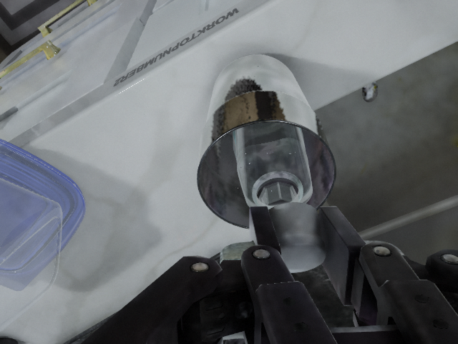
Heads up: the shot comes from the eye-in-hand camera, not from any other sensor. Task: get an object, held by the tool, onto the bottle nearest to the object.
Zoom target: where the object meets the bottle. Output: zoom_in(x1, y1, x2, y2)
zoom_in(210, 160, 350, 300)
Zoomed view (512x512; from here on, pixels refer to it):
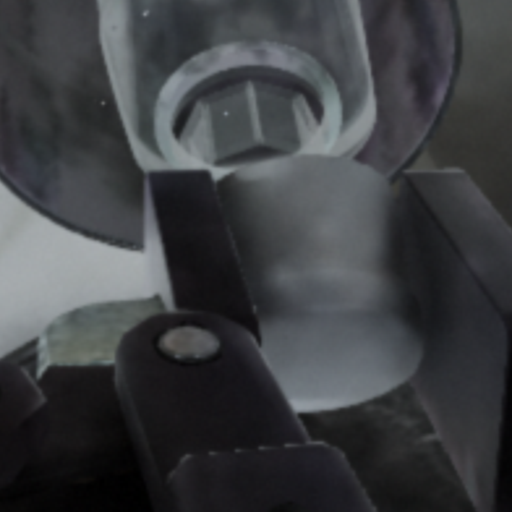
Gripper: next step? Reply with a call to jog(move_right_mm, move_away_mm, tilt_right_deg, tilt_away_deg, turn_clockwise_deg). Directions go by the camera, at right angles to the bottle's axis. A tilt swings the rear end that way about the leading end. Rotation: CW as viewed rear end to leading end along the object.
jog(-3.3, 10.1, 1, -14, 0)
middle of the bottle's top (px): [259, 191]
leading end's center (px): [291, 212]
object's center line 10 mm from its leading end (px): [304, 290]
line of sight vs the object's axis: 58 degrees
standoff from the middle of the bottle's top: 15 mm
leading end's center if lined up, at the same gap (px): [273, 278]
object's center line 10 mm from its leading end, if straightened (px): [303, 277]
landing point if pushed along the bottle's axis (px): [275, 125]
